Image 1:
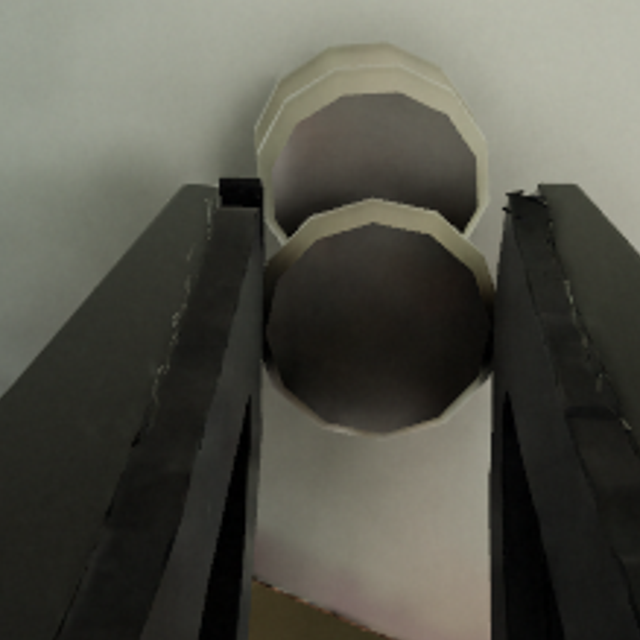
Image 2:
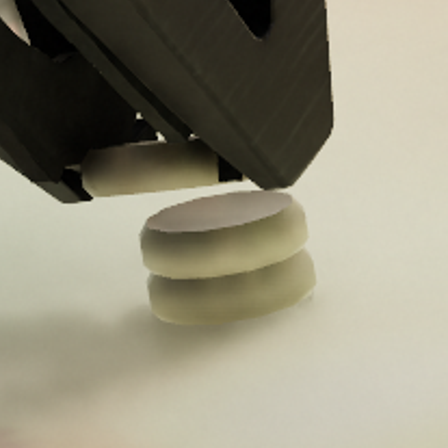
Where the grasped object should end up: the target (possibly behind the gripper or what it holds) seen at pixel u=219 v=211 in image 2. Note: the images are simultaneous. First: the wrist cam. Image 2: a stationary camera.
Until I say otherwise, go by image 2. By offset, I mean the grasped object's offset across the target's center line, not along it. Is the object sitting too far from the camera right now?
No

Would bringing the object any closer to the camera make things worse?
Yes

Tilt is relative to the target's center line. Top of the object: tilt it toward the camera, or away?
Toward

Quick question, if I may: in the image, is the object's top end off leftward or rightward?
It is off 3° rightward.

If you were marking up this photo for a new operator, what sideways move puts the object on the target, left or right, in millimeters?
Right, 4.1 mm

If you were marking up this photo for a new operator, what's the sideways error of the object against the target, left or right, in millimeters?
Left, 4.1 mm
